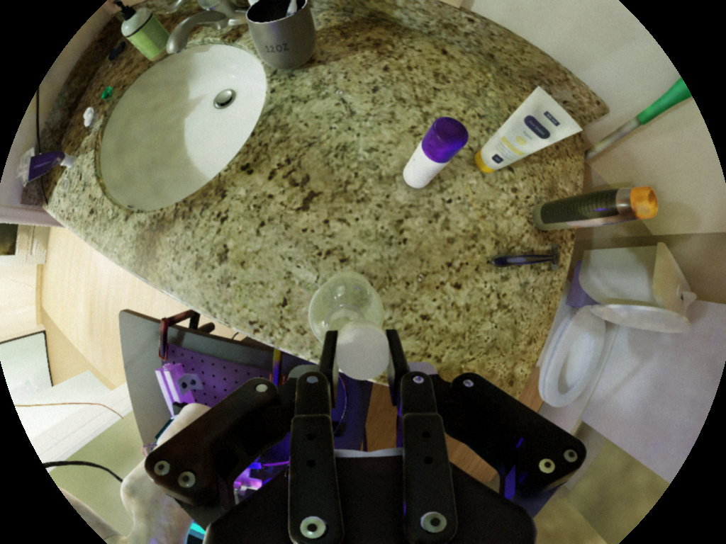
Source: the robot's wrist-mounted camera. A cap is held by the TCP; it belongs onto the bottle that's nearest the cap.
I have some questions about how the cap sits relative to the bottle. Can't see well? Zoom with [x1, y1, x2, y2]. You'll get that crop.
[290, 290, 410, 410]
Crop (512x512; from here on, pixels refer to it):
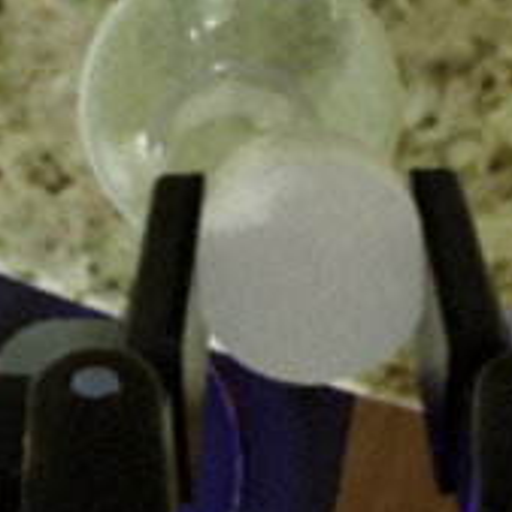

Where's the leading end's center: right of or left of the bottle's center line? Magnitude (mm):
right, 9.6 mm

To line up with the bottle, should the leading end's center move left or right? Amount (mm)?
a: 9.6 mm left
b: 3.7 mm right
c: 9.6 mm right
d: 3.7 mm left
a

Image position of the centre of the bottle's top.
(234, 176)

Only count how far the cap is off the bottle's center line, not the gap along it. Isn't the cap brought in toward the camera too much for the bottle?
No

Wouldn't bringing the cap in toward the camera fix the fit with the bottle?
Yes

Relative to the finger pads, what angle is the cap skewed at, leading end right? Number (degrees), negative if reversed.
-1

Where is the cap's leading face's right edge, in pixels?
(415, 229)

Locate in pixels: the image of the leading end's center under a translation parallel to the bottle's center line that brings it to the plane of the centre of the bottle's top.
(301, 191)

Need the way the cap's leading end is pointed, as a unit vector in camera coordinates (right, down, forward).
[-0.05, -0.02, 1.00]

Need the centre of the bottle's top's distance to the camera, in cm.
15.8 cm

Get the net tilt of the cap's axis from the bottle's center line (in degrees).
2°
